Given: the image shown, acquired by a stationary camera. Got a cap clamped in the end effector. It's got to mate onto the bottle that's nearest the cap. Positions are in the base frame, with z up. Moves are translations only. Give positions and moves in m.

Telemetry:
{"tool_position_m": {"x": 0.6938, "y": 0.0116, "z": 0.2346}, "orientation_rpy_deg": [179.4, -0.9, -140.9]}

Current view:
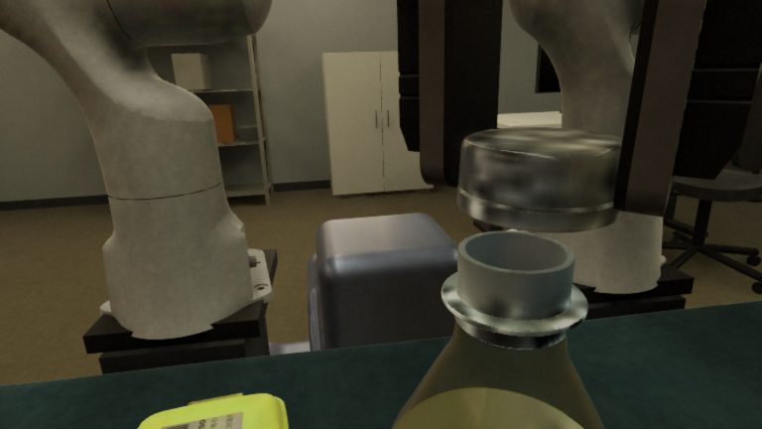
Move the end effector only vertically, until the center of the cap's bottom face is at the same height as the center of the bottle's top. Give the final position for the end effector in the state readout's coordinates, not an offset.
{"x": 0.6938, "y": 0.0116, "z": 0.2206}
